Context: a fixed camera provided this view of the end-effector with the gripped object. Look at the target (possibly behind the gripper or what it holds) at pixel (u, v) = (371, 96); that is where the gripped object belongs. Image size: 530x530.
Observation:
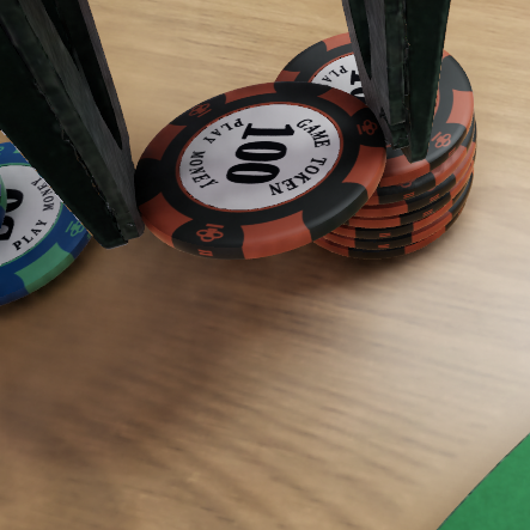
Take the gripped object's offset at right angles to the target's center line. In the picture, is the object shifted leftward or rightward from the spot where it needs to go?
It's shifted leftward.
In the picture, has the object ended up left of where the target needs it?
Yes
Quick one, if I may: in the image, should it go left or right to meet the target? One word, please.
right
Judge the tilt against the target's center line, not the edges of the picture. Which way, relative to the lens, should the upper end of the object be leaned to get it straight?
Toward the lens
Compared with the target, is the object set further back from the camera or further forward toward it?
Further forward
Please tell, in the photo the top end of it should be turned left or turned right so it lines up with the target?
right
